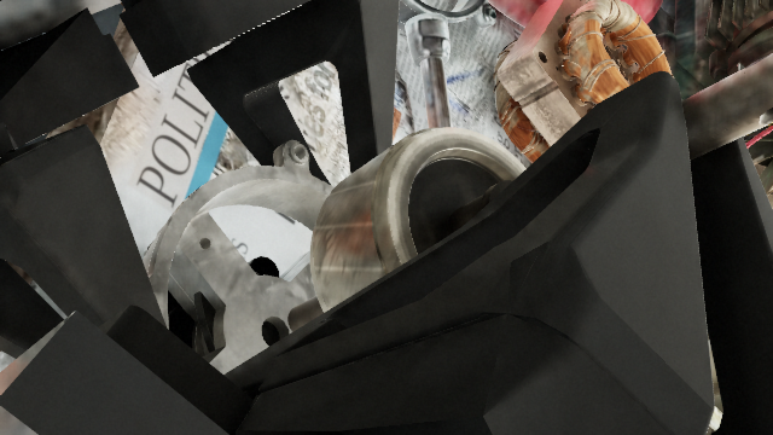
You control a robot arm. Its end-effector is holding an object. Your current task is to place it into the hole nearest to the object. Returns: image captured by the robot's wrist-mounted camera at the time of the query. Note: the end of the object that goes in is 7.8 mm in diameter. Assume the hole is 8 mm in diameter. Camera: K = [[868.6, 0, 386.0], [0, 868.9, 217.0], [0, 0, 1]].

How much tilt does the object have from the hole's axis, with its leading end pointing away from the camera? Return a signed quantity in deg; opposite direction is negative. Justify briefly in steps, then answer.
If it were straight, the object would be seen about 40° from end-on
It's seen about 33° from end-on
Its back end leans 40 - 33 = 7° closer to the camera, so its leading end points farther from the camera
Final answer: 7
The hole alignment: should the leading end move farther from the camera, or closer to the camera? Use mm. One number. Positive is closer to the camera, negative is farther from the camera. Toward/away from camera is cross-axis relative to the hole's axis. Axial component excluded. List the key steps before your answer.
Leading end at [301, 321], hole at [275, 332]
Gap along the axis ≈ 6.5 mm
Pushed straight in, it lands at [286, 327]
Its miss has a component of 11.8 px farther from the camera
Scale that way ≈ 3.19 px/mm
Offset = 11.8 / 3.19 = 3.7 mm
Final answer: 3.7
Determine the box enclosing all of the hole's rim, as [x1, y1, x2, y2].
[261, 316, 289, 348]
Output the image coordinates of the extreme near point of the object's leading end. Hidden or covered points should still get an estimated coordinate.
[289, 326]
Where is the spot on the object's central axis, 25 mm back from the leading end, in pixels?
[357, 293]
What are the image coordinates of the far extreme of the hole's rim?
[287, 327]
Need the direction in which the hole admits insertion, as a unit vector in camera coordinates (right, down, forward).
[-0.66, 0.34, 0.67]
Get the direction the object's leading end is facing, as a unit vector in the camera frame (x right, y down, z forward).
[-0.57, 0.34, 0.75]
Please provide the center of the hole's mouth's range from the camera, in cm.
21.9 cm
